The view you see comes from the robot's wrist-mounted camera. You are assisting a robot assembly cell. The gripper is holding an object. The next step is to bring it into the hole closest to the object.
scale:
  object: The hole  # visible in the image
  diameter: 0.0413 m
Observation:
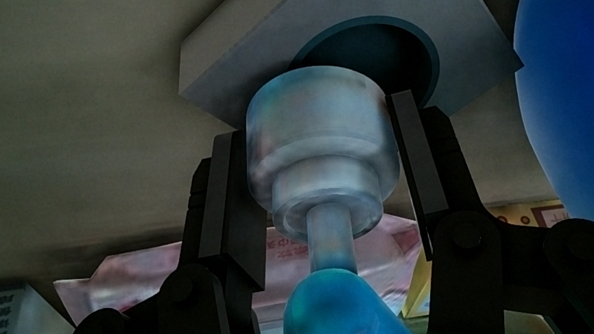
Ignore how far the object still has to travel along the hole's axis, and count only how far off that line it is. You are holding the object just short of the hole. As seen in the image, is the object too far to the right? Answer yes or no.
No

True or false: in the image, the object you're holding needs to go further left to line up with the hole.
False

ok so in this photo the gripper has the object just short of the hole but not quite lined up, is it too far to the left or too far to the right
too far to the left

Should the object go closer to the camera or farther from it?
Closer

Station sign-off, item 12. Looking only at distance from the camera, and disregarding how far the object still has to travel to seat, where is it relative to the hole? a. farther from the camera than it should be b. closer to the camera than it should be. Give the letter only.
a

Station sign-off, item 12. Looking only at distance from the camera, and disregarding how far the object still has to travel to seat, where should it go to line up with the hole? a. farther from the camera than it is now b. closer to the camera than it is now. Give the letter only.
b

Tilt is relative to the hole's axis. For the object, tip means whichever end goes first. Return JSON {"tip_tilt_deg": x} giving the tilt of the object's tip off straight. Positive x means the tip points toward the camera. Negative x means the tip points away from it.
{"tip_tilt_deg": 2}

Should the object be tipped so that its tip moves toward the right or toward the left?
Its tip should move toward the left.
